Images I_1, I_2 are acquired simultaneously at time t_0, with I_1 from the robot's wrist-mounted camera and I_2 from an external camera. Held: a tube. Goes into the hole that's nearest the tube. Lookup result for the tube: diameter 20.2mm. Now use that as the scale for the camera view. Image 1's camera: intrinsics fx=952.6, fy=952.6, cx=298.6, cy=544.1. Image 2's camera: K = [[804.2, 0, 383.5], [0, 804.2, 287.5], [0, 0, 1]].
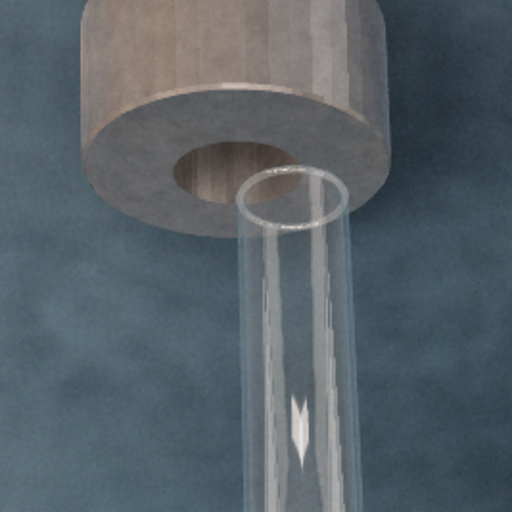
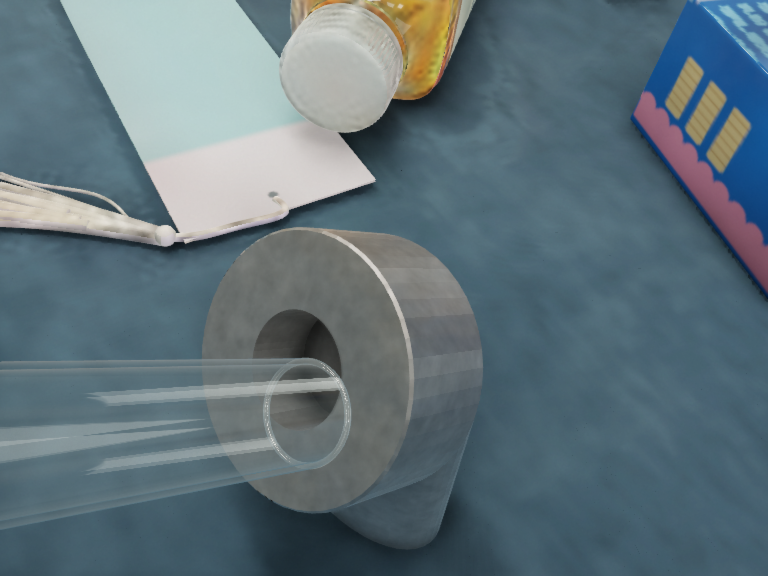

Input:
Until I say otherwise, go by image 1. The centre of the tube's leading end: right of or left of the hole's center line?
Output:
Right

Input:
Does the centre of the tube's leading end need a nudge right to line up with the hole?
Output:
No

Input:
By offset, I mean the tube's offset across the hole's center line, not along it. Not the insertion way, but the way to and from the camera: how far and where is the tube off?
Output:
1 mm too far from the camera

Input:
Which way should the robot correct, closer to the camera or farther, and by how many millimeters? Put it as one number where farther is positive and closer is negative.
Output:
-1 mm

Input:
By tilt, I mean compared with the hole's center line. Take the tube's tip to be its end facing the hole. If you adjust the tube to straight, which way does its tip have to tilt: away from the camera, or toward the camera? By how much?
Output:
Toward the camera, 5.6 degrees

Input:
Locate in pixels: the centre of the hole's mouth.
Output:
(238, 174)

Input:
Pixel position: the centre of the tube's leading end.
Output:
(292, 196)

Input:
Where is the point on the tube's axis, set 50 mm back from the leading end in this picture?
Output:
(301, 463)

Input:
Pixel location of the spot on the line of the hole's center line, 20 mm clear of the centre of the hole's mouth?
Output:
(240, 282)

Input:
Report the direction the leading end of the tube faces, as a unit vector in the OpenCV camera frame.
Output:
[-0.03, -0.98, 0.19]

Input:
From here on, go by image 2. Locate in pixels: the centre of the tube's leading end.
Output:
(307, 412)

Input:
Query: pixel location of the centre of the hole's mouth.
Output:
(294, 369)

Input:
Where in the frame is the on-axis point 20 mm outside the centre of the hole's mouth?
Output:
(214, 380)

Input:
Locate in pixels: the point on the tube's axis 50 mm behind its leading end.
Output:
(70, 437)

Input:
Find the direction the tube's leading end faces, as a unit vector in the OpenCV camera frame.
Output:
[0.55, 0.07, 0.84]

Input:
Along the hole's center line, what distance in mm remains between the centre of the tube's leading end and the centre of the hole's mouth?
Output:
4 mm

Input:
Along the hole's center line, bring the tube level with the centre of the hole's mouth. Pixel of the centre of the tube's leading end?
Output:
(320, 410)

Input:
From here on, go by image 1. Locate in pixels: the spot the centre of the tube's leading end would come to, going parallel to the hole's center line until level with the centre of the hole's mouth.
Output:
(291, 177)
